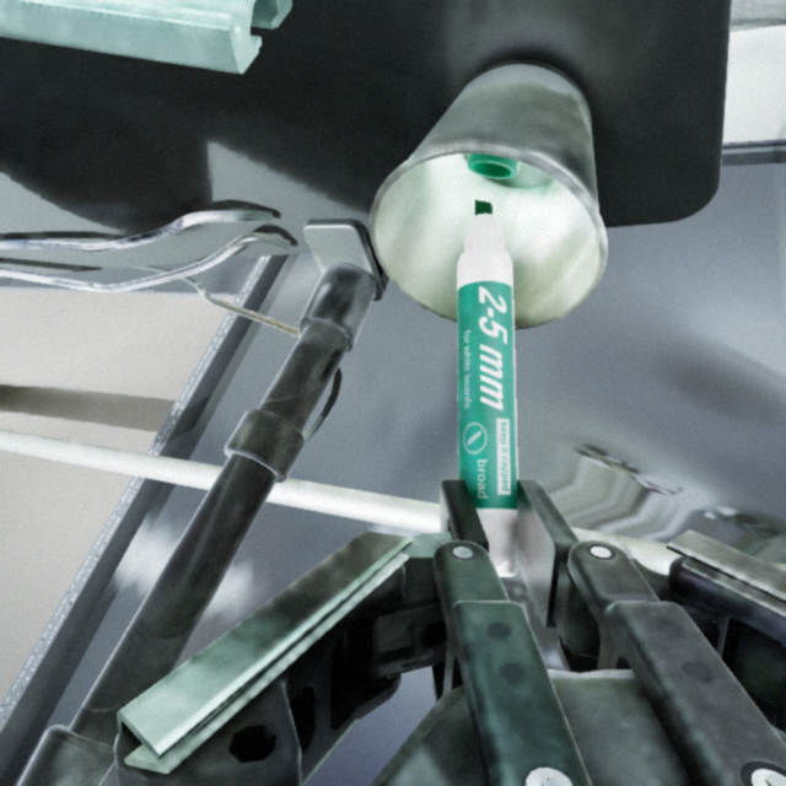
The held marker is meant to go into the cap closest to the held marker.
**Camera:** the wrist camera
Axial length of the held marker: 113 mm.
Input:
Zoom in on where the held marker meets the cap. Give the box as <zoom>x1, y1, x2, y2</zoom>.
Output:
<zoom>380, 130, 560, 310</zoom>
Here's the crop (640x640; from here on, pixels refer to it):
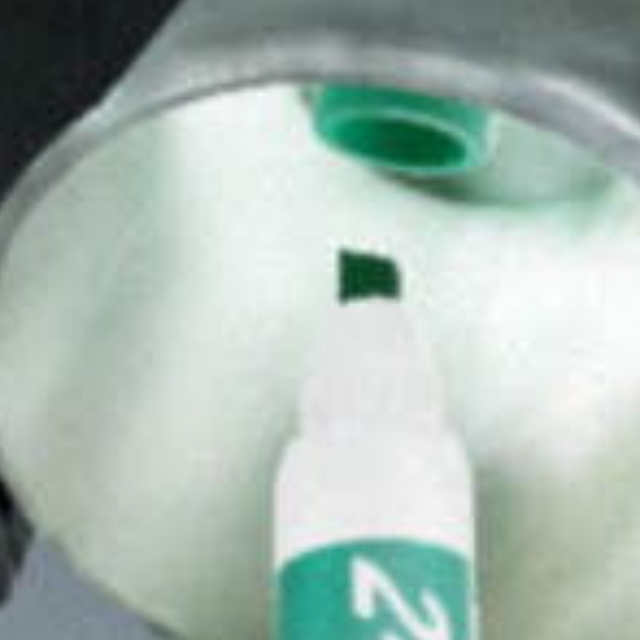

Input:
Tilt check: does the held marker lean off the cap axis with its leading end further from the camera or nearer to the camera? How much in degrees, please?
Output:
15° further

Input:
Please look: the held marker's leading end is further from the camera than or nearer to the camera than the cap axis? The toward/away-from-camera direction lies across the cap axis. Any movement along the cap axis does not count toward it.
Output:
nearer

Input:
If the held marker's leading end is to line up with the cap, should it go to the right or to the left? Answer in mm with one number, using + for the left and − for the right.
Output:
-1

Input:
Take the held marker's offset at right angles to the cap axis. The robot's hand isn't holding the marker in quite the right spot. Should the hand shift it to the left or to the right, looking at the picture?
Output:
It should shift it to the right.
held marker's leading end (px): (362, 250)
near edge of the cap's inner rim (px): (404, 118)
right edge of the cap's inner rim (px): (467, 154)
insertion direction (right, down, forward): [0.20, -0.98, -0.06]
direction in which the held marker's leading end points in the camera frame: [0.02, -0.98, 0.22]
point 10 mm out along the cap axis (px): (375, 252)
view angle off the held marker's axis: 60°
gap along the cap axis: 11 mm
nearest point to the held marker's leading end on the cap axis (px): (372, 267)
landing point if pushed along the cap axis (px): (389, 122)
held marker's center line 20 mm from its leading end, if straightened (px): (314, 475)
